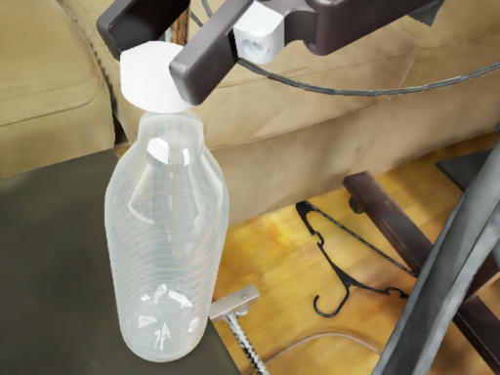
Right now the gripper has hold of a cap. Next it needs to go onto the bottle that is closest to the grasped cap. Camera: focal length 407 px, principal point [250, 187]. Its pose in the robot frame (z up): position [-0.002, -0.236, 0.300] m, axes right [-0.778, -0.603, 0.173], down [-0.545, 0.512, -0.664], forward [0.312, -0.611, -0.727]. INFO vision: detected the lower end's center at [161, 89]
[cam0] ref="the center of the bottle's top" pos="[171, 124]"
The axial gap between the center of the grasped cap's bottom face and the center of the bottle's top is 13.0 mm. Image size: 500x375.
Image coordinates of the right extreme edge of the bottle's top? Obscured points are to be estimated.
[203, 126]
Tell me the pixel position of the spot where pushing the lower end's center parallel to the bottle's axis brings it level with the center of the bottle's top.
[161, 116]
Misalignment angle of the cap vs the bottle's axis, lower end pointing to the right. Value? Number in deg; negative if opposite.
-2
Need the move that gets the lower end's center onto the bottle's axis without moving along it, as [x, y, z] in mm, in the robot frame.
[-6.2, 0.3, 0.0]
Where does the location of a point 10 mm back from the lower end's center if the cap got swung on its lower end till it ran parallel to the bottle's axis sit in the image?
[162, 66]
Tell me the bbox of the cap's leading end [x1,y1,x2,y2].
[121, 69, 200, 113]
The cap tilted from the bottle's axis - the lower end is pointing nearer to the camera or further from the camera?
nearer
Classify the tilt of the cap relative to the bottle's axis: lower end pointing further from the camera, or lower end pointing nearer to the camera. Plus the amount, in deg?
nearer, 2 degrees
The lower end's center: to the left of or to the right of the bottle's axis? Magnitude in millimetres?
left, 4.2 mm
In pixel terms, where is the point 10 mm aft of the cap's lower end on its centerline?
[163, 66]
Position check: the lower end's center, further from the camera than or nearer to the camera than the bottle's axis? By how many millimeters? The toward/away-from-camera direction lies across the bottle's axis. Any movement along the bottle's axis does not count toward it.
further, 4.6 mm
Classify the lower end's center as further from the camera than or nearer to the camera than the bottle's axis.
further
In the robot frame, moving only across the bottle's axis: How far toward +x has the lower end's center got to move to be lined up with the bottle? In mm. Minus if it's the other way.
-6.2
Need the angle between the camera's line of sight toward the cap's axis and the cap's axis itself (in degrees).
57 degrees
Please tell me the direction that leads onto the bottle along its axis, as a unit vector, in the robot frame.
[0.00, 0.00, -1.00]
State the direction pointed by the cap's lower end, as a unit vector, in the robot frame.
[-0.01, 0.05, -1.00]
